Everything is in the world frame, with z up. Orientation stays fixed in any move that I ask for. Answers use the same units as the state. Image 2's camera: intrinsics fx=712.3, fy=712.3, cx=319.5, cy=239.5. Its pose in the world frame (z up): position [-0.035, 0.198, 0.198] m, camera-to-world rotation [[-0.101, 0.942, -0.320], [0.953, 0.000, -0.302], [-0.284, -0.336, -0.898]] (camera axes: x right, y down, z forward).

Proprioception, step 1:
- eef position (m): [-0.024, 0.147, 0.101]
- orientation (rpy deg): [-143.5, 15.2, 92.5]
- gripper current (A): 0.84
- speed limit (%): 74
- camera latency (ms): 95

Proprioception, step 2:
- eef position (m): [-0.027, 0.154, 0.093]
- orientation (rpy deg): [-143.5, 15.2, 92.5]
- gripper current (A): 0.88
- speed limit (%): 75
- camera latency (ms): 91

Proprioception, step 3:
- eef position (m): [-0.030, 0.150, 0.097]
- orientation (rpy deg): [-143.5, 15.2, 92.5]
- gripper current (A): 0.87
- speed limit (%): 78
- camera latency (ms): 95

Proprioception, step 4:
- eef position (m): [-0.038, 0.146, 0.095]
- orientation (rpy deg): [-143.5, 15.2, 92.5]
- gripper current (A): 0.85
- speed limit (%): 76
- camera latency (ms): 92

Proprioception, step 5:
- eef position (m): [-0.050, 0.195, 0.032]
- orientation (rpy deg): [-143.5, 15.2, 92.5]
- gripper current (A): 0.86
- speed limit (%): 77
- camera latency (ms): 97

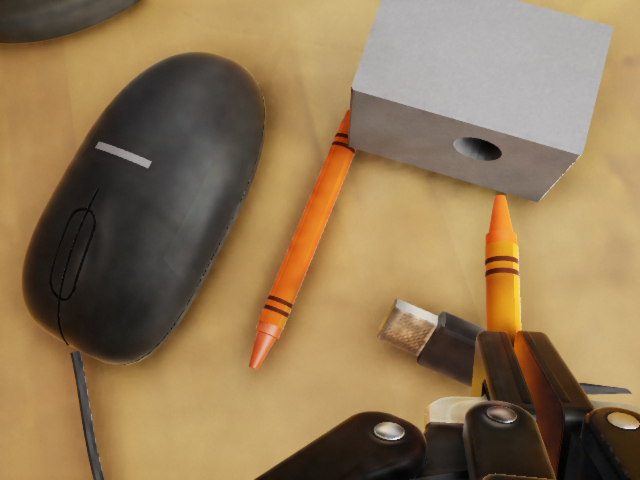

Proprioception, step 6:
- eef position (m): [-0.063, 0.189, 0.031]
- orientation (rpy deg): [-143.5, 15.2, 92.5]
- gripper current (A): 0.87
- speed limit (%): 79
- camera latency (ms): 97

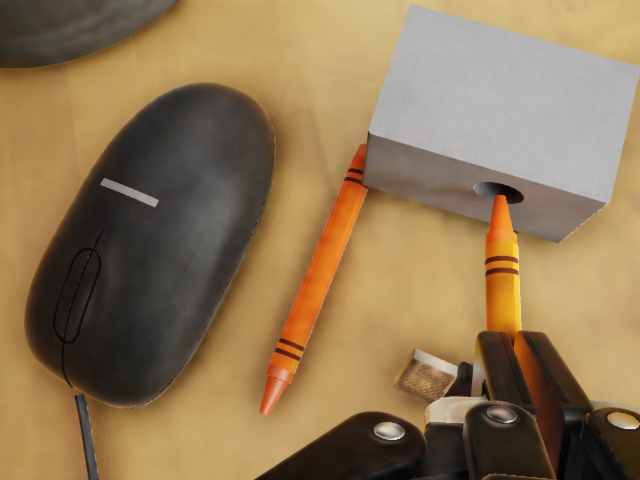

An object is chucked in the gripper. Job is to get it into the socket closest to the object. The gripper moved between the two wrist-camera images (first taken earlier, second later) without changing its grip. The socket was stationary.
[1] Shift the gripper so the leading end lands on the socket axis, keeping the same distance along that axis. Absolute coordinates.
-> [-0.063, 0.189, 0.033]

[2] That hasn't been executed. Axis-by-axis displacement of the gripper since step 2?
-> [-0.036, 0.035, -0.062]

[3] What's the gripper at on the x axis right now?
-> -0.063 m
